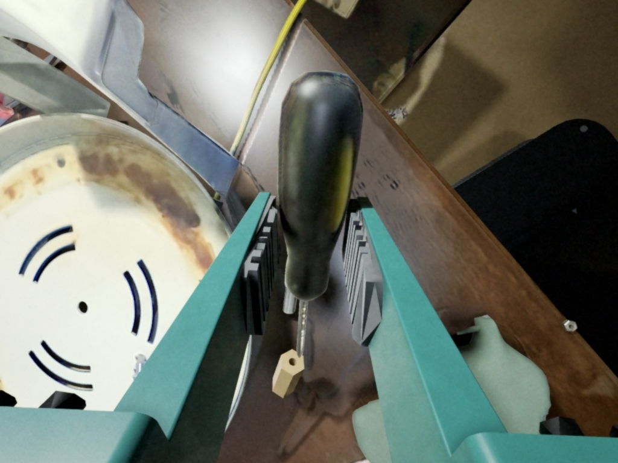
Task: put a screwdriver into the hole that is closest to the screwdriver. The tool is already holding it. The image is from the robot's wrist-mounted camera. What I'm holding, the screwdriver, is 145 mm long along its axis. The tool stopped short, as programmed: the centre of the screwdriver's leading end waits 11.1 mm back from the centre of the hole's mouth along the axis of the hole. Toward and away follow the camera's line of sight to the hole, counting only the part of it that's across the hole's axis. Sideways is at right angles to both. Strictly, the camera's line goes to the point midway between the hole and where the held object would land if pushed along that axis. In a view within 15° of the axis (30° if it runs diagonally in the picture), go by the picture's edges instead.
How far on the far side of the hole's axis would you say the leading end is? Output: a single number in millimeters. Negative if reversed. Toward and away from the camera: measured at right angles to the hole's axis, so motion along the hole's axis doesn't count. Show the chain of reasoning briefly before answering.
Leading end at [299, 356], hole at [292, 361]
Gap along the axis ≈ 11.1 mm
Pushed straight in, it lands at [295, 366]
Its miss has a component of 2.6 px towards the camera
Scale that way ≈ 1.56 px/mm
Offset = 2.6 / 1.56 = 1.7 mm
=> -1.7
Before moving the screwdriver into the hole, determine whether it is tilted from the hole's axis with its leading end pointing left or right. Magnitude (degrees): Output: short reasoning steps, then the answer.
Leading end at [299, 356]
50 mm back along its center line: [305, 299]
If it were straight, that would be at [322, 304]
The difference has a component of 17.6 px left
At about 2.06 px/mm, that's 17.6 / 2.06 = 8.5 mm
Its back end leans asin(8.5 / 50) = 10° that way, so its leading end points right
=> Right, 10 degrees
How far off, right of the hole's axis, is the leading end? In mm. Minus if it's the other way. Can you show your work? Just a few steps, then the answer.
Leading end at [299, 356], hole at [292, 361]
Gap along the axis ≈ 11.1 mm
Pushed straight in, it lands at [295, 366]
Its miss has a component of 4.1 px right
Scale that way ≈ 1.62 px/mm
Offset = 4.1 / 1.62 = 2.5 mm
=> 2.5
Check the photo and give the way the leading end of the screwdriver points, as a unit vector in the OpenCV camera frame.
[-0.08, 0.84, 0.54]
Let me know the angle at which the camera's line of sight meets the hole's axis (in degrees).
29 degrees
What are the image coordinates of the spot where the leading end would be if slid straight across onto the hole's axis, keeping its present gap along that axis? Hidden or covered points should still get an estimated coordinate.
[296, 352]
